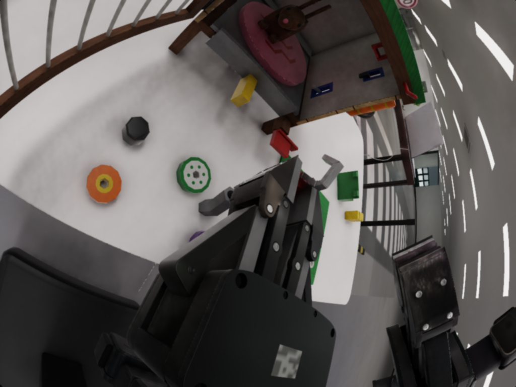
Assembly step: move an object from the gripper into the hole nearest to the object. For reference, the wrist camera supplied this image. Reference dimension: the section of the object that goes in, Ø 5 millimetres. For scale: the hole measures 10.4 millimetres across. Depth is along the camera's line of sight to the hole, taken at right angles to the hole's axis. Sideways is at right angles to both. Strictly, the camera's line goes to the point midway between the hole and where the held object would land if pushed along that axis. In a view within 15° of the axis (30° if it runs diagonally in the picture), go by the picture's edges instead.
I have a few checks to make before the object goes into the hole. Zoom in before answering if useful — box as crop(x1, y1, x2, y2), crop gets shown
crop(170, 160, 270, 260)
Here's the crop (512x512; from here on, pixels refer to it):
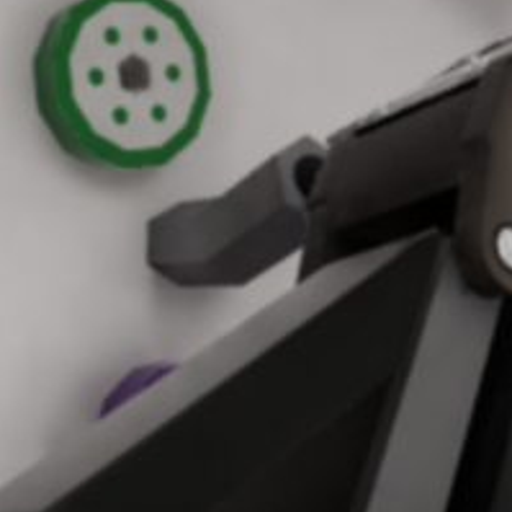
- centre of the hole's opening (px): (317, 181)

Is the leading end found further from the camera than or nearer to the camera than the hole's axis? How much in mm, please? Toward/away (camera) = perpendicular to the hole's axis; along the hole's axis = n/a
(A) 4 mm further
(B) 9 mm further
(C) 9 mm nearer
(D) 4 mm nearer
C

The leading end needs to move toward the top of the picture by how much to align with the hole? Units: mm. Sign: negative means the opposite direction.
4

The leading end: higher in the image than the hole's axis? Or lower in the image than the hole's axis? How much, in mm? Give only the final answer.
lower, 4 mm
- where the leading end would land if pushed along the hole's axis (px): (302, 223)
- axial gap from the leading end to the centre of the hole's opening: 2 mm
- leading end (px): (308, 218)
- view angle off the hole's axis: 46°

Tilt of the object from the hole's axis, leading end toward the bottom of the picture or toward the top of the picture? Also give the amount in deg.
Hard to tell from this view: probably between 20° up and 11° down. I'd look again from closer, or from another side.
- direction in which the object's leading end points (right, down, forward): [-0.71, 0.25, 0.66]
